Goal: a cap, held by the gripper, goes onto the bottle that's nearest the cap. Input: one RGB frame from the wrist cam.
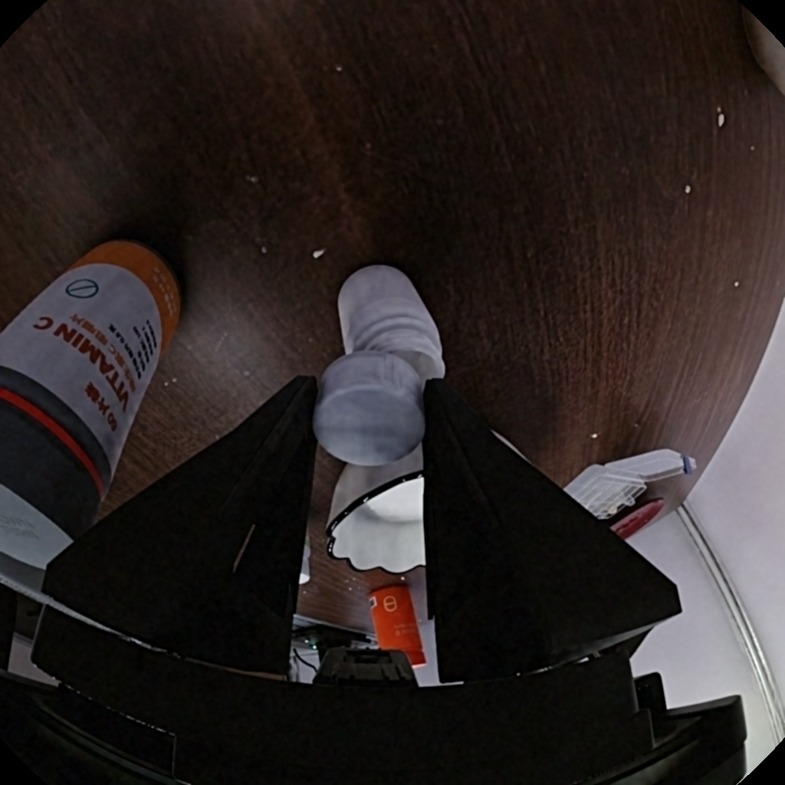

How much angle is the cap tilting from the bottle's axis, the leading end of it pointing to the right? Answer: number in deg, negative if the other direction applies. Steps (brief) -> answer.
Leading end at (370, 393)
10 mm back along its center line: (369, 417)
If it were straight, that would be at (376, 418)
The difference has a component of 6.1 px to the left
At about 3.77 px/mm, that's 6.1 / 3.77 = 1.6 mm
Its tail end leans asin(1.6 / 10) = 9° that way, so its leading end points to the right
Answer: 9
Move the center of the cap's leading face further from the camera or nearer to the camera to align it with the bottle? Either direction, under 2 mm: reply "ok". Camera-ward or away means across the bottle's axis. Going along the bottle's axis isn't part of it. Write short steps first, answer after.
Leading end at (370, 393), bottle at (404, 380)
Gap along the axis ≈ 5.0 mm
Pushed straight on, it lands at (368, 382)
Its miss has a component of 8.6 px nearer to the camera
Scale that way ≈ 2.51 px/mm
Offset = 8.6 / 2.51 = 3.4 mm
Answer: Further
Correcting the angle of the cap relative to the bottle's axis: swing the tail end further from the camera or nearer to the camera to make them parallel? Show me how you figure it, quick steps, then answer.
Leading end at (370, 393)
10 mm back along its center line: (369, 417)
If it were straight, that would be at (376, 418)
The difference has a component of 2.6 px nearer to the camera
At about 2.61 px/mm, that's 2.6 / 2.61 = 1.0 mm
Its tail end leans asin(1.0 / 10) = 6° that way, so its leading end points further from the camera
Answer: Further
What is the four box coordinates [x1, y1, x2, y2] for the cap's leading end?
[319, 349, 422, 430]
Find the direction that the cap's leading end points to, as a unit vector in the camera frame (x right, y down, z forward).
[-0.01, -0.62, 0.78]
